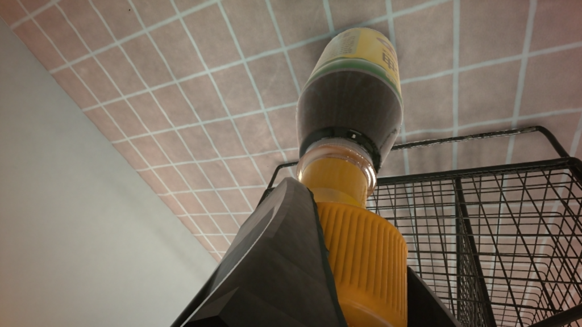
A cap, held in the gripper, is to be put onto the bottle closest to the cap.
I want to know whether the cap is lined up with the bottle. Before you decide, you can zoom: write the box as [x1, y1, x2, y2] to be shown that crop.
[240, 97, 470, 327]
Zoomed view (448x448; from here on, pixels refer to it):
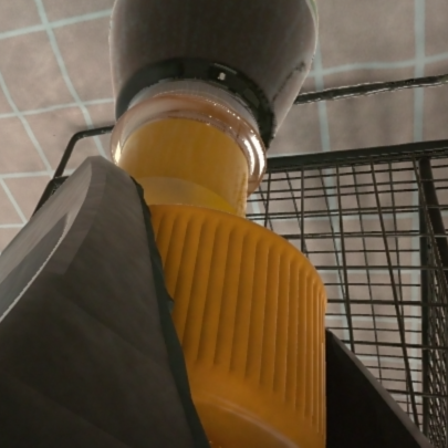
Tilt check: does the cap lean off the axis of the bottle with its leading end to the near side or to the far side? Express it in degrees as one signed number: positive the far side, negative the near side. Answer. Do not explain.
-1
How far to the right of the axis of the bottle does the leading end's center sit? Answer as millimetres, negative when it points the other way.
4.7
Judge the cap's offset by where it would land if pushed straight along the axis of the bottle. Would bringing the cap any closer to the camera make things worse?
Yes
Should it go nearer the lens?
No
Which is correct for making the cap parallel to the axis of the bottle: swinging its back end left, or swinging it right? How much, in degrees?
0°
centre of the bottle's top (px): (170, 229)
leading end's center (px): (193, 284)
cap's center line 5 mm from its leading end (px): (187, 319)
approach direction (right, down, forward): [0.26, -0.62, 0.74]
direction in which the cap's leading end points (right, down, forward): [0.27, -0.64, 0.72]
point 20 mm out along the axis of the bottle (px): (149, 332)
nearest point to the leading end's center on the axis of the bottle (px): (150, 328)
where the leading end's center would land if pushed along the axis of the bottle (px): (208, 181)
